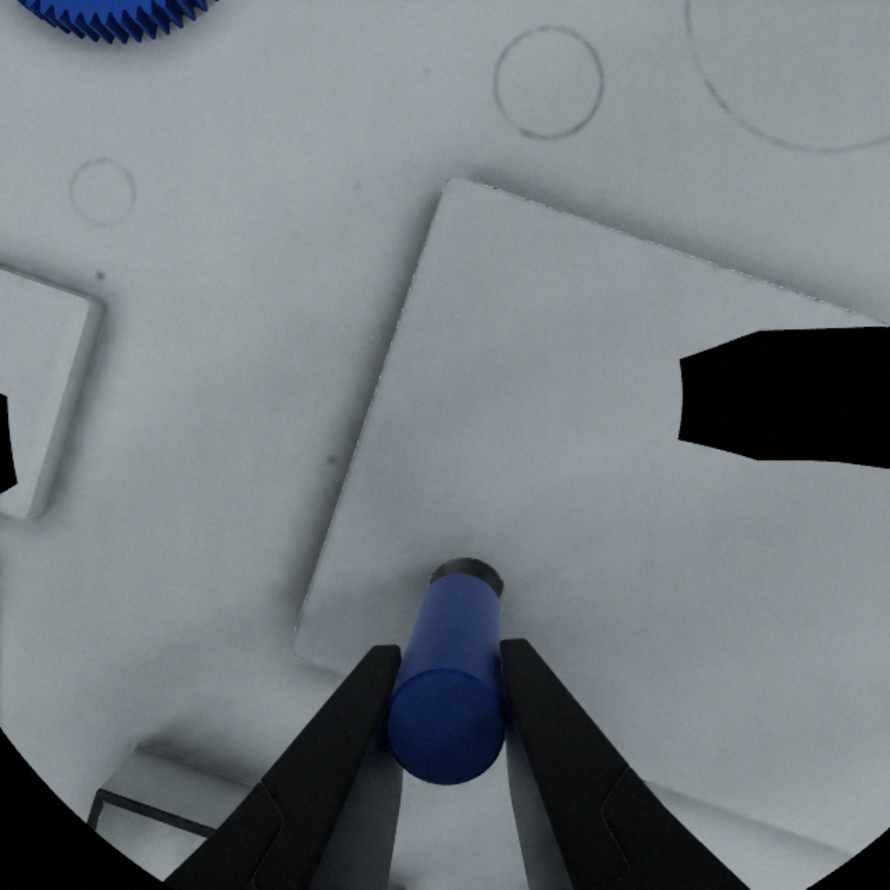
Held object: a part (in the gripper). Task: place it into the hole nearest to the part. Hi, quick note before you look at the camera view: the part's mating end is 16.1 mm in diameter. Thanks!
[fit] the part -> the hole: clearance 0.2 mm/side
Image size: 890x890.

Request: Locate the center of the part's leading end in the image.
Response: (460, 613)
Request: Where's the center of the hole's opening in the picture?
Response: (465, 597)
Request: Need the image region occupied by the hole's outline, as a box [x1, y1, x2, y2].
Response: [425, 558, 505, 636]
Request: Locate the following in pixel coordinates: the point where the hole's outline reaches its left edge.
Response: (425, 594)
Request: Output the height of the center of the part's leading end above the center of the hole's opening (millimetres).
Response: 12.5 mm
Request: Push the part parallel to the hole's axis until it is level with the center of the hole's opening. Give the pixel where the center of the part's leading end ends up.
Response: (461, 595)
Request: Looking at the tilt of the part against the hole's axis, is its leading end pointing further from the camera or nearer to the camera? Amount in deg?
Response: nearer, 0.1 deg
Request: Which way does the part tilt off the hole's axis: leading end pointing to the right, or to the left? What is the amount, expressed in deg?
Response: right, 0.5 deg
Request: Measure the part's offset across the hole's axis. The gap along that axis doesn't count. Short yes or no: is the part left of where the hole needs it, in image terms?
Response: Yes
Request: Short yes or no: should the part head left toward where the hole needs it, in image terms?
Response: No
